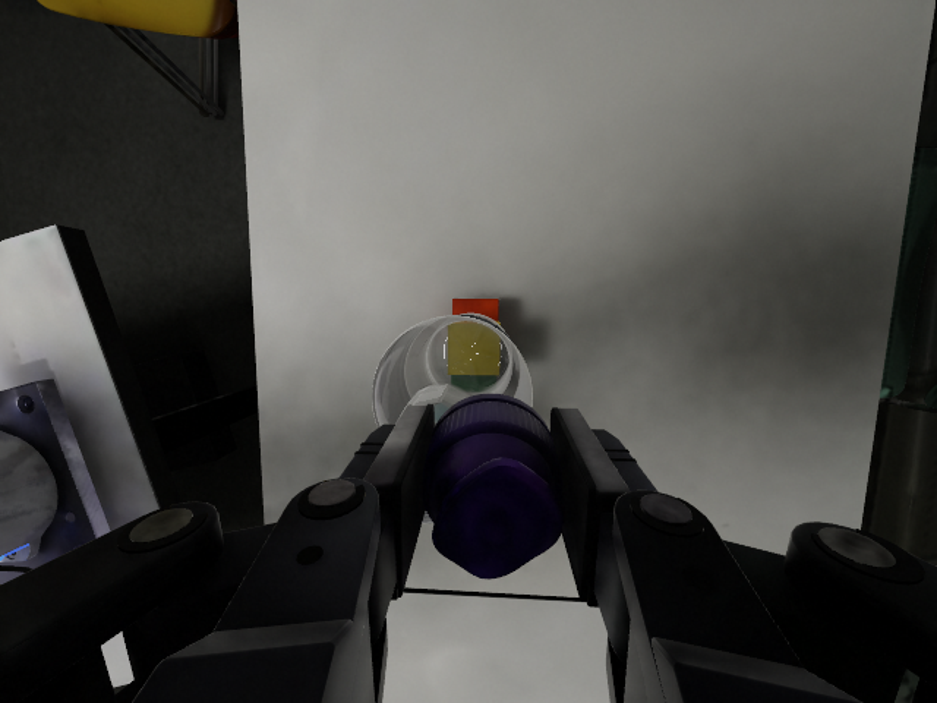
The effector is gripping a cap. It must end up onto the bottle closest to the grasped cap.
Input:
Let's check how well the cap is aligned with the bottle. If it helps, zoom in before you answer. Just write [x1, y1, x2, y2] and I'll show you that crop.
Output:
[260, 290, 650, 680]
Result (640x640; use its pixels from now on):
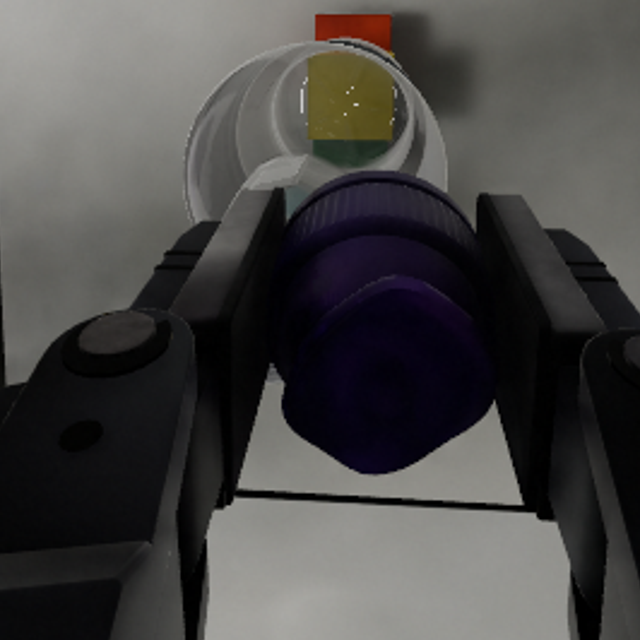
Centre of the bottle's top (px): (284, 248)
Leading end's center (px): (378, 267)
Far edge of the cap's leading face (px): (357, 356)
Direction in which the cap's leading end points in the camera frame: [0.05, -0.21, 0.98]
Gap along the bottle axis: 14.0 mm
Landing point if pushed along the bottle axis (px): (378, 237)
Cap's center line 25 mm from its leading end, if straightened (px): (380, 350)
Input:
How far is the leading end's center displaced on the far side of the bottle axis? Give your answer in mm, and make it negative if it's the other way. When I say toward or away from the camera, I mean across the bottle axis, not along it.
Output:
-5.9
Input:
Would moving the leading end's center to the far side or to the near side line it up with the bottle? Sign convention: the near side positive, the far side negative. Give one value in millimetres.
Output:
-5.9
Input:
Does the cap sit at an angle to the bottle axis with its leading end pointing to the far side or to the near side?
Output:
Near side
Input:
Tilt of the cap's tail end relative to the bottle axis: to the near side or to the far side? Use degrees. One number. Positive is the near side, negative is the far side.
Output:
-6
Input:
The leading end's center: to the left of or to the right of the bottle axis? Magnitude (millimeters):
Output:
Right, 16.1 mm
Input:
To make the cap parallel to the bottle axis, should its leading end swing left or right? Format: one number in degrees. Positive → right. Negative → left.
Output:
1
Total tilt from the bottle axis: 6°
